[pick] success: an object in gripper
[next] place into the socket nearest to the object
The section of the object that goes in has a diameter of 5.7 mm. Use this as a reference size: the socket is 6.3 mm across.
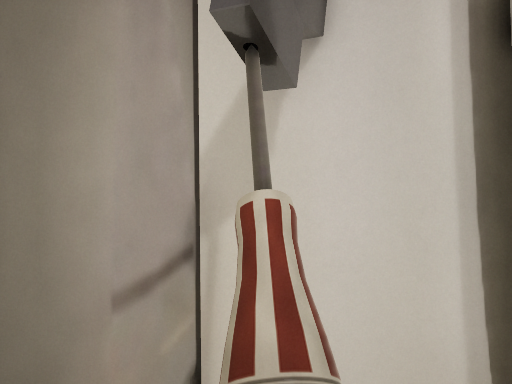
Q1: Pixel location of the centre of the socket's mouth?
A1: (250, 47)

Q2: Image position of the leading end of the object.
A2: (251, 43)

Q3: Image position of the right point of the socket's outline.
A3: (258, 48)

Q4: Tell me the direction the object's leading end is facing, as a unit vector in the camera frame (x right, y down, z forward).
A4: [-0.05, -0.81, 0.59]

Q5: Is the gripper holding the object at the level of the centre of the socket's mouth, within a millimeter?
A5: yes

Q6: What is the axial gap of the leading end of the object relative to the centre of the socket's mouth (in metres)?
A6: 0.001 m

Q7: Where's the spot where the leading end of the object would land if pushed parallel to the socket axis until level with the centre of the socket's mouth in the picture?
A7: (251, 42)

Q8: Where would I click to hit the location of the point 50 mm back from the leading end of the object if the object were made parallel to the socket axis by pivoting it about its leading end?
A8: (233, 157)

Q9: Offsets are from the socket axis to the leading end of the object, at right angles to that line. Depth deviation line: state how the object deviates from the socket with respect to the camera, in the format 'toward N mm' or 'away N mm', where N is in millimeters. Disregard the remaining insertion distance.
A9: toward 3 mm

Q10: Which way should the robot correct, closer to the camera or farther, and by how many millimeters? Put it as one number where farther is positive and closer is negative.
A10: +3 mm

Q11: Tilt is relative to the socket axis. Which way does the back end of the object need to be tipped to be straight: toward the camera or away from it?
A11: The back end needs to be tipped away from the camera.

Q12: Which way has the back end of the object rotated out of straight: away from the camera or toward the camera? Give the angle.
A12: Toward the camera, 18°
